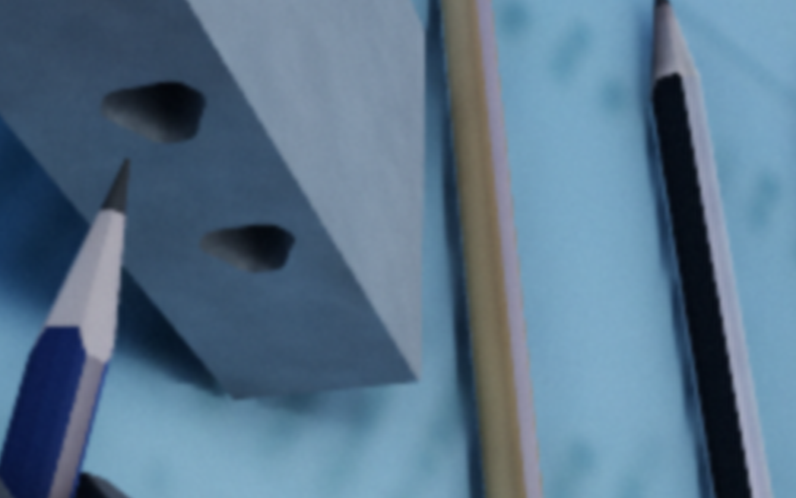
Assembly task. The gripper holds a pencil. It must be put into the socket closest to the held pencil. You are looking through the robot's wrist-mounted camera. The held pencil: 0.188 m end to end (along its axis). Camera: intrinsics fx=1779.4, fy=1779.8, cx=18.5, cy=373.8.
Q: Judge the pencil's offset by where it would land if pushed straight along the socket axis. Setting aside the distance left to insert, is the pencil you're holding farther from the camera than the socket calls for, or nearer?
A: Farther
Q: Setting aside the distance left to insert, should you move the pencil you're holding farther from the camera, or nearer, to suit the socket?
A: Nearer
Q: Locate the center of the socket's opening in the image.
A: (156, 111)
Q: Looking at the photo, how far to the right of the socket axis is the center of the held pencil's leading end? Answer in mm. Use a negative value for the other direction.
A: -2
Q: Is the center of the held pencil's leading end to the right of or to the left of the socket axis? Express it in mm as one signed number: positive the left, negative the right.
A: 2
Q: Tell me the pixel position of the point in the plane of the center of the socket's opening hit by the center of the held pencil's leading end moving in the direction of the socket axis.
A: (131, 118)
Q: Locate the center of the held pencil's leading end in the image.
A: (127, 159)
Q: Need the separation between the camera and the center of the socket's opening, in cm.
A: 15.9 cm
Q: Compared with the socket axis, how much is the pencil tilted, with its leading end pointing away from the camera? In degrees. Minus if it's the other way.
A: -1
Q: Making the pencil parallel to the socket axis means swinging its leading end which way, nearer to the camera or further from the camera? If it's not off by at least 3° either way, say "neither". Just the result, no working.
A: neither
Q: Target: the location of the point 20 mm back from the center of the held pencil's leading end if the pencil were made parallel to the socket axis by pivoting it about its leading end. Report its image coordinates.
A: (108, 363)
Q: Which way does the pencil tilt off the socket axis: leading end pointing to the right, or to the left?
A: Right
